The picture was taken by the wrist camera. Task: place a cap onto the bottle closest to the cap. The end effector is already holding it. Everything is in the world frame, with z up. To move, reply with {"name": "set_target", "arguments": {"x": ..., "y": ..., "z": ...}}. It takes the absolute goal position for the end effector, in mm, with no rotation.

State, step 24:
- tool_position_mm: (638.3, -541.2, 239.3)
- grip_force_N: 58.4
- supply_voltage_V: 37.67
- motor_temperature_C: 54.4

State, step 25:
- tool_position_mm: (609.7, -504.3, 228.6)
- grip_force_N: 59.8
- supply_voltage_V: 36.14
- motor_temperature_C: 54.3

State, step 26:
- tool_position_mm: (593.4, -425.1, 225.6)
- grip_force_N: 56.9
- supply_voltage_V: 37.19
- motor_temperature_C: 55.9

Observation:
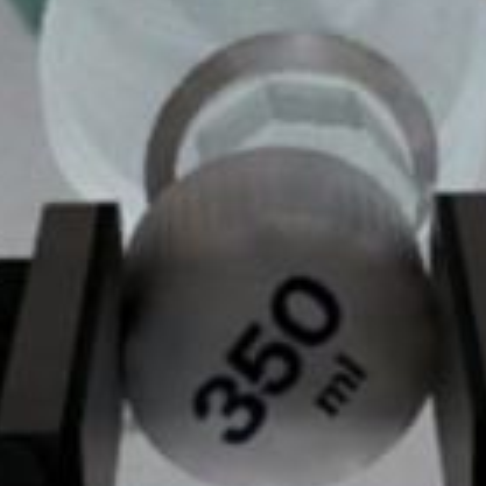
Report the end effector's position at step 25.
(609.7, -504.3, 228.6)
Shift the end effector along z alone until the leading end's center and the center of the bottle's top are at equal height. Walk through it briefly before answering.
Now at (593.4, -425.1, 225.6)
Move by (0.0, 0.0, -10.2)
x: 593.4 + 0.0 = 593.4
y: -425.1 + 0.0 = -425.1
z: 225.6 - 10.2 = 215.4
Answer: {"name": "set_target", "arguments": {"x": 593.4, "y": -425.1, "z": 215.4}}
